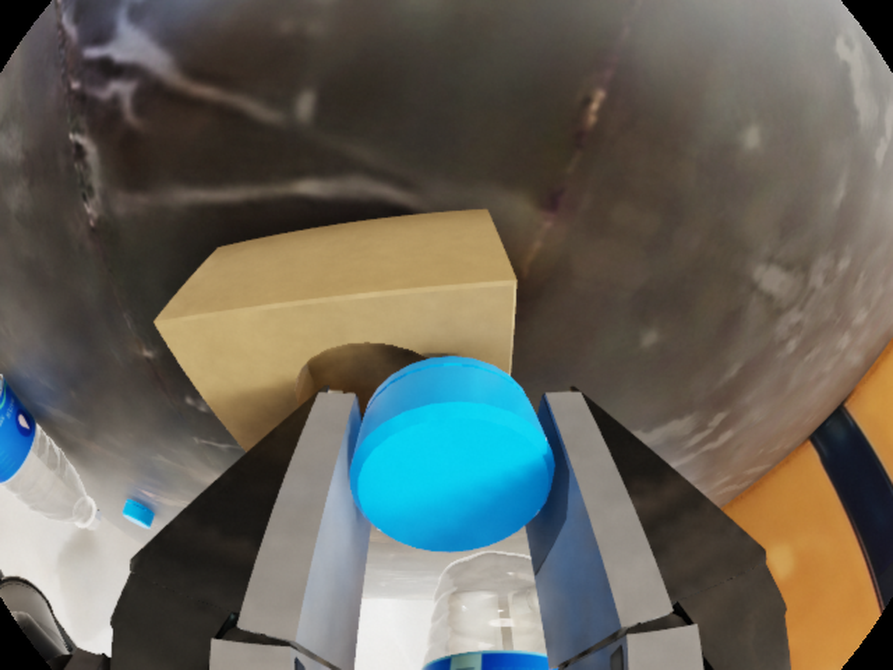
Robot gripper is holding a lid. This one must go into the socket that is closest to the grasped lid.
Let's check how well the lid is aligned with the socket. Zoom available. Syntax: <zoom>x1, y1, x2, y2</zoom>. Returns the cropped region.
<zoom>210, 120, 700, 610</zoom>
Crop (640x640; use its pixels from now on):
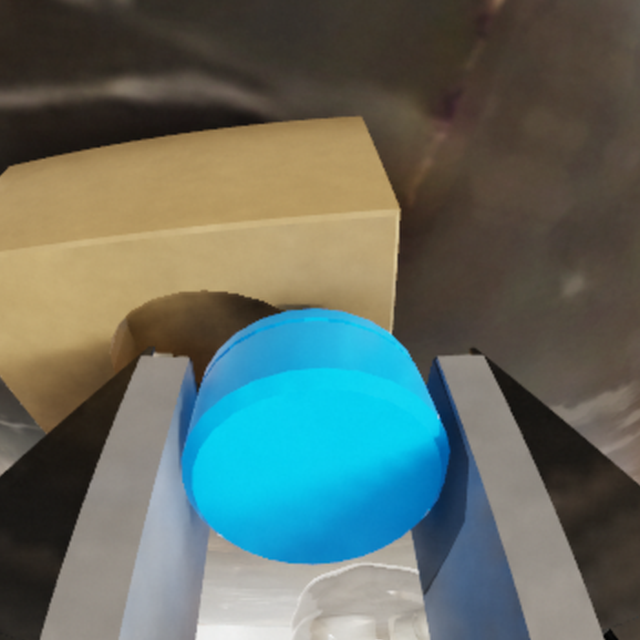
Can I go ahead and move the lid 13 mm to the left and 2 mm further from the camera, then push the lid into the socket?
Not yet. Tilt the lid's back end 21 deg further from the camera, pivoting on its leading end. Then make that move, and slide it straight in.
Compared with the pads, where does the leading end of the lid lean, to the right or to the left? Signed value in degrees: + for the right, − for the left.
-1
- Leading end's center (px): (311, 410)
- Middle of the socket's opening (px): (216, 372)
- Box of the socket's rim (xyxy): [110, 290, 324, 429]
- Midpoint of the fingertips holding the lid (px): (311, 438)
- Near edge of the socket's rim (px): (209, 290)
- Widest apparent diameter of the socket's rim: 215 px
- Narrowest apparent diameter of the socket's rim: 136 px
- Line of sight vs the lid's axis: 35 deg
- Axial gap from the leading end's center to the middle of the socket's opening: 7 mm
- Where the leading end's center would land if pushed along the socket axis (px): (308, 368)
